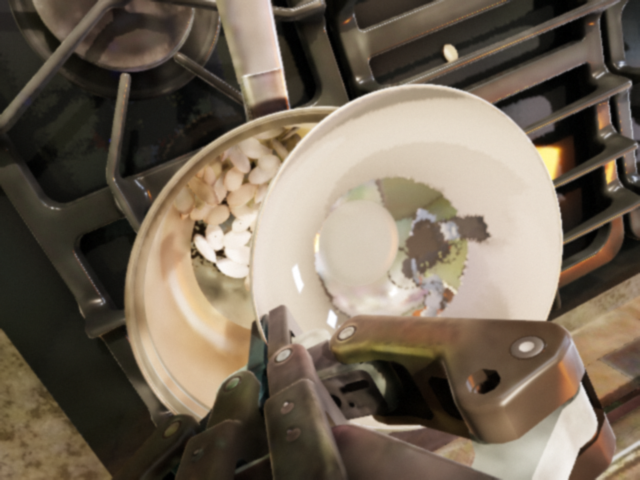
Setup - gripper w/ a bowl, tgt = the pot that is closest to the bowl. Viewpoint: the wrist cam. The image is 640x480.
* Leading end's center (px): [358, 243]
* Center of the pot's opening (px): [323, 297]
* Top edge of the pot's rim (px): [324, 110]
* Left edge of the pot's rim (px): [130, 320]
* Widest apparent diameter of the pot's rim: 365 px
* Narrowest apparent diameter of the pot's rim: 322 px
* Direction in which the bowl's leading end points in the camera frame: [-0.31, -0.13, 0.94]
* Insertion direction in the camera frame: [-0.28, -0.28, 0.92]
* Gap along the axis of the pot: 6.3 mm
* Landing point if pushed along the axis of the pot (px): [354, 239]
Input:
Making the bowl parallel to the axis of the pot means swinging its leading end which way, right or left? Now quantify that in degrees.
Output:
2.2° right
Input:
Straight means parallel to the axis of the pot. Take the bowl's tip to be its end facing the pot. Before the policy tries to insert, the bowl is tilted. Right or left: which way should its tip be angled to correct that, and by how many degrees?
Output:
Right, 2.2 degrees
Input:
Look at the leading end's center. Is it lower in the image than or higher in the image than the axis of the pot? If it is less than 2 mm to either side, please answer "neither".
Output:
Higher
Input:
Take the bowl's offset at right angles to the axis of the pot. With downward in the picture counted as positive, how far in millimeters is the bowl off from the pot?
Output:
-28.7 mm
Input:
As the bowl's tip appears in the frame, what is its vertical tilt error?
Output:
Tip tilted down
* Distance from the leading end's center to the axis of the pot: 32.5 mm
